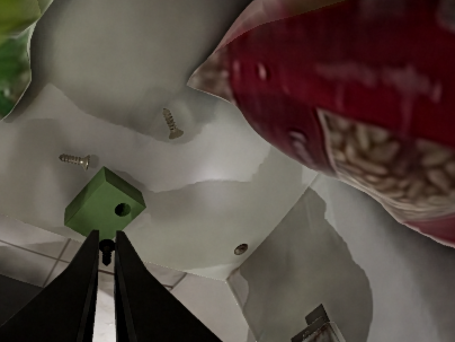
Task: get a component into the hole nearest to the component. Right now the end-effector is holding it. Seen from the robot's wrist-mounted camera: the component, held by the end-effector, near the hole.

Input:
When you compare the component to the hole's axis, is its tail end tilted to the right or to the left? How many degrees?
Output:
left, 5°
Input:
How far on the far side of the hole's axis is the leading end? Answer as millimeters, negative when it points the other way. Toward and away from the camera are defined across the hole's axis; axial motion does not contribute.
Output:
-2
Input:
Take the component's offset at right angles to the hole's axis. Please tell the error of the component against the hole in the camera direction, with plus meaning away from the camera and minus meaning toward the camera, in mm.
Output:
-2 mm
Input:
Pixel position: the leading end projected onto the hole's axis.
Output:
[130, 244]
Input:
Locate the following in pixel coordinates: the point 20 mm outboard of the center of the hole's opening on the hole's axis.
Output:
[128, 236]
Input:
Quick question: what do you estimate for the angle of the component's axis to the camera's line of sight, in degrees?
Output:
41°
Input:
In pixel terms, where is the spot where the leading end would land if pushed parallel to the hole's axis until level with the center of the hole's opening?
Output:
[103, 210]
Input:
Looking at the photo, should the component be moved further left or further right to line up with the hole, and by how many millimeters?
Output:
Further right, 10 mm
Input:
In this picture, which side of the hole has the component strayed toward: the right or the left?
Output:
It has strayed toward the left.
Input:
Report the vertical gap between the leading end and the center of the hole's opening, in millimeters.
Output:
25 mm
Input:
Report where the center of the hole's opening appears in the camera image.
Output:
[122, 209]
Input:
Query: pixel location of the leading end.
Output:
[107, 245]
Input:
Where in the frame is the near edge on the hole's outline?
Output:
[121, 203]
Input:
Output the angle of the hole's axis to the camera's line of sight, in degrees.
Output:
38°
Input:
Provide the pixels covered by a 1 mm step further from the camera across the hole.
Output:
1.5
